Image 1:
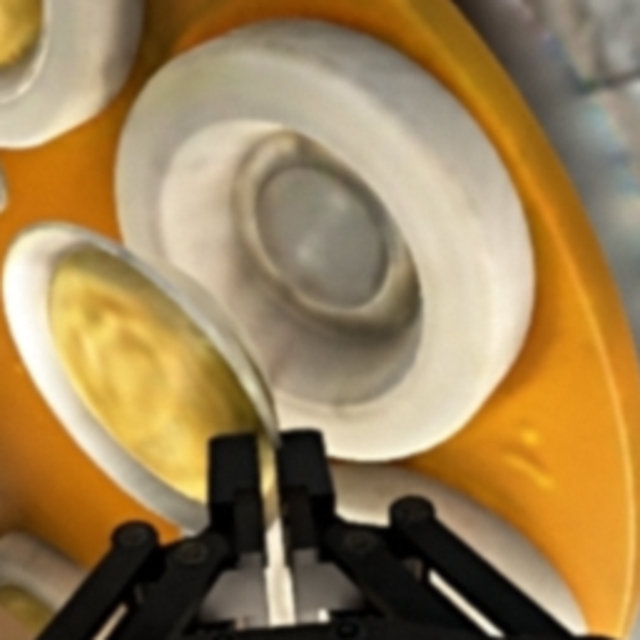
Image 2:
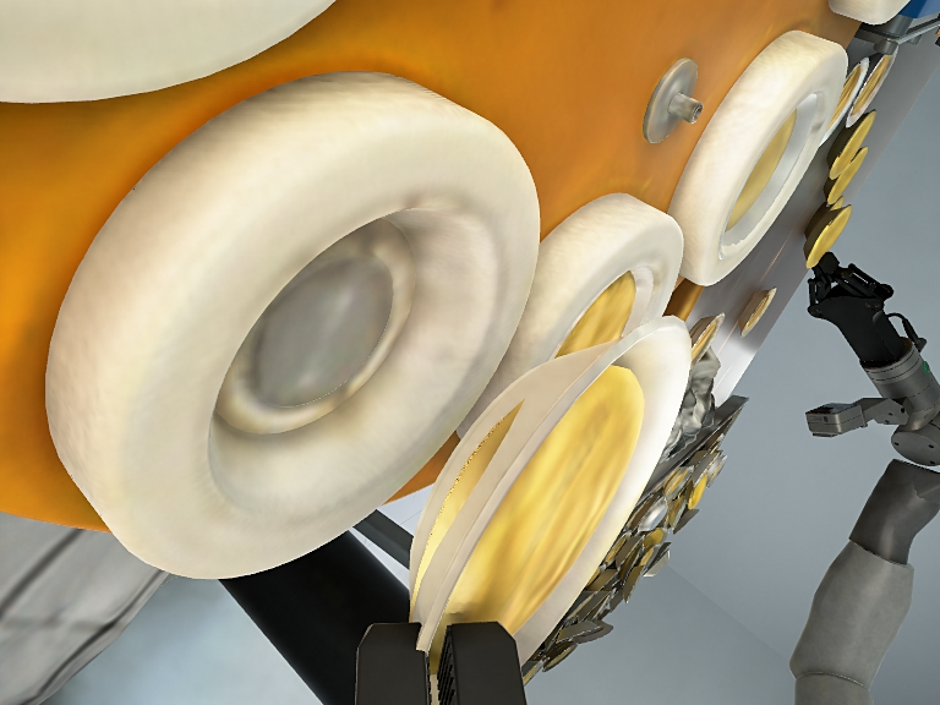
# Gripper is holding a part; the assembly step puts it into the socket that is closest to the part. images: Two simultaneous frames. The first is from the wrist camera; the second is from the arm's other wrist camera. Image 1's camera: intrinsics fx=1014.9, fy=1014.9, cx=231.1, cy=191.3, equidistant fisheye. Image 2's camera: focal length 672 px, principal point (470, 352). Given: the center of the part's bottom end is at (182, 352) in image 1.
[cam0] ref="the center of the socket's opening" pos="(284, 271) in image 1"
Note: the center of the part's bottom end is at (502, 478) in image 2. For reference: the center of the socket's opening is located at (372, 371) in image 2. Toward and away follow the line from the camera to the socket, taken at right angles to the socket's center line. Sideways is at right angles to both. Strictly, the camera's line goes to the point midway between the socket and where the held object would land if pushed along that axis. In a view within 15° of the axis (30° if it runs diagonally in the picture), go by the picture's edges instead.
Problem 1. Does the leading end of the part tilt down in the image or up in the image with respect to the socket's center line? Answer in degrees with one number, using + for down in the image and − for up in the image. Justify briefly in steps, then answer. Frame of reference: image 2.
Leading end at (502, 478)
10 mm back along its center line: (549, 510)
If it were straight, that would be at (547, 515)
The difference has a component of 4.9 px up in the image
At about 6.01 px/mm, that's 4.9 / 6.01 = 0.8 mm
Its back end leans asin(0.8 / 10) = 5° that way, so its leading end points down in the image
Final answer: +5
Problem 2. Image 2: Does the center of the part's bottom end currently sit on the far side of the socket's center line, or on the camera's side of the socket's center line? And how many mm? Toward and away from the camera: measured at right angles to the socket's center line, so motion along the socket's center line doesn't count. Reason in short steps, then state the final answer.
Image 2: leading end at (502, 478), socket at (372, 371)
Image 1: leading end at (182, 352), socket at (284, 271)
Let g be the gap along the axis, d the offset away from image 2's camera, and s the offset downward in image 2
s ≈ -0.1 mm
In image 2 it looks 29.3 mm out along the axis: 0.86 g + 0.51 d = 29.3
In image 1 it looks 0.9 mm across the axis (down is positive): -0.98 d + 0.2 s = 0.9
Solving: g = 34.6 mm, d = -0.9 mm
Final answer: camera's side, 0.9 mm
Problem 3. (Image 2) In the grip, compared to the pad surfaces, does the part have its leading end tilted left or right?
left
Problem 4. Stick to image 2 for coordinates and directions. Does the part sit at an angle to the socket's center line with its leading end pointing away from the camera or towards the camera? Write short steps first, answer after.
If it were straight, the part would be seen about 74° from end-on
It's seen about 70° from end-on
Its back end leans 74 - 70 = 4° towards the camera, so its leading end points away from the camera
Final answer: away
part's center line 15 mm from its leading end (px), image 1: (130, 396)
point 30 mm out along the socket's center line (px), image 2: (484, 463)
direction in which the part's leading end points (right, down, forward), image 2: [-0.76, -0.45, 0.48]
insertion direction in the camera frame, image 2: [-0.73, -0.54, 0.42]
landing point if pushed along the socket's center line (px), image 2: (370, 369)
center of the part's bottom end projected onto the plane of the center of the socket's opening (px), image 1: (285, 275)
